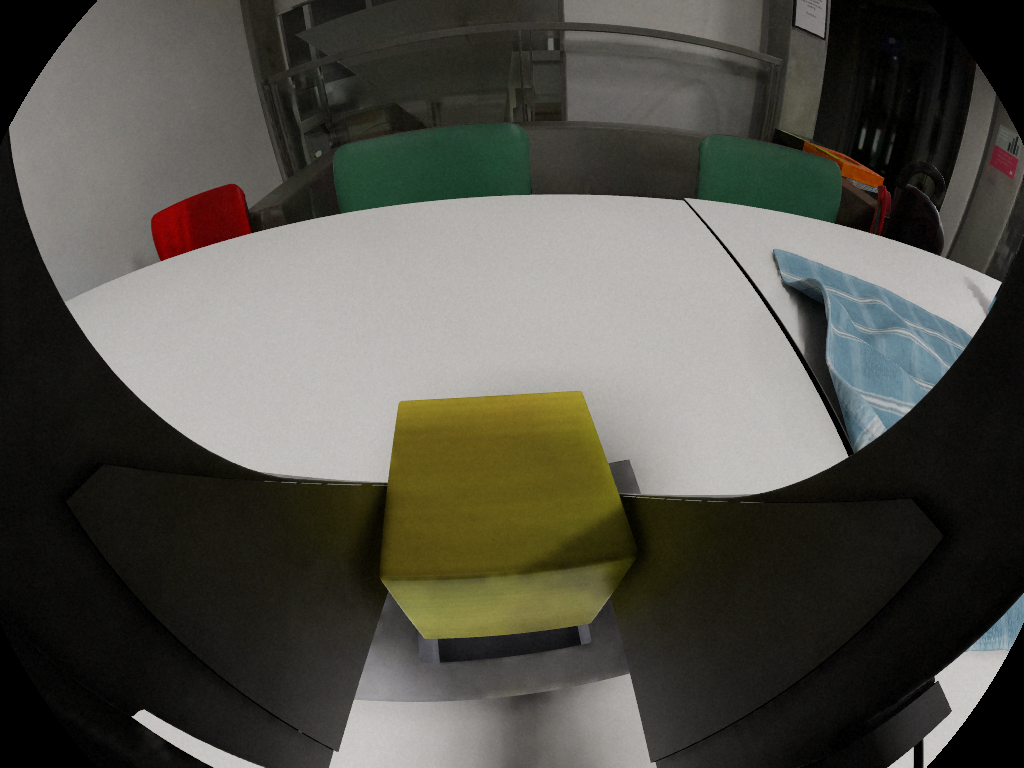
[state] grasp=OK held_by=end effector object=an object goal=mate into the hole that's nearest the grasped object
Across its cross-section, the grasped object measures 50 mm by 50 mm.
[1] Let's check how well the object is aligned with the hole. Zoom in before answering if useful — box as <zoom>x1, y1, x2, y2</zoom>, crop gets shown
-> <zoom>370, 430, 670, 730</zoom>
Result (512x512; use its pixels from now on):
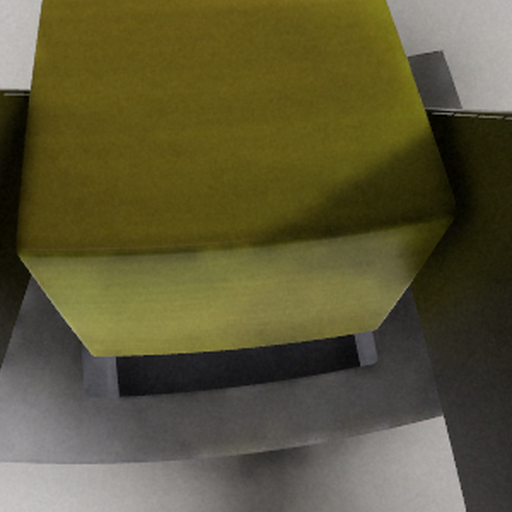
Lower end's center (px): (222, 225)
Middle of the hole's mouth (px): (212, 253)
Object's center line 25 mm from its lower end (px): (221, 161)
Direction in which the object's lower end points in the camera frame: [-0.02, 0.77, 0.64]
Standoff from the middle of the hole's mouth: 8.9 mm
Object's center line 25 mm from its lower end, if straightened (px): (209, 180)
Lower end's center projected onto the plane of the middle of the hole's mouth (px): (226, 237)

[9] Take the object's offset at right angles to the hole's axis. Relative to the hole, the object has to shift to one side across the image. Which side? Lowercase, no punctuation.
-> left

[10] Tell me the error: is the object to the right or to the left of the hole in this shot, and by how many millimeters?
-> To the right, 3.6 millimeters

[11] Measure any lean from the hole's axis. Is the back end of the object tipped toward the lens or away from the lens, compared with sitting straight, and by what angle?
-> Away from the lens, 6°

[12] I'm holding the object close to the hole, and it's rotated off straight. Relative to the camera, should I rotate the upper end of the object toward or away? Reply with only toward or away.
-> toward

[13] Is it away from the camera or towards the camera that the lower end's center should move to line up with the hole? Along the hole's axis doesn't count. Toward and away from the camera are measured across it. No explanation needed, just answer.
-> Towards

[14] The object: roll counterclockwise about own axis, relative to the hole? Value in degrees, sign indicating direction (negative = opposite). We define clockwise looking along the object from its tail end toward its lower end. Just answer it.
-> -1

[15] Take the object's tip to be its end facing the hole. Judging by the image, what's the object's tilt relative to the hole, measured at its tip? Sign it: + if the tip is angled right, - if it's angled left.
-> -7°
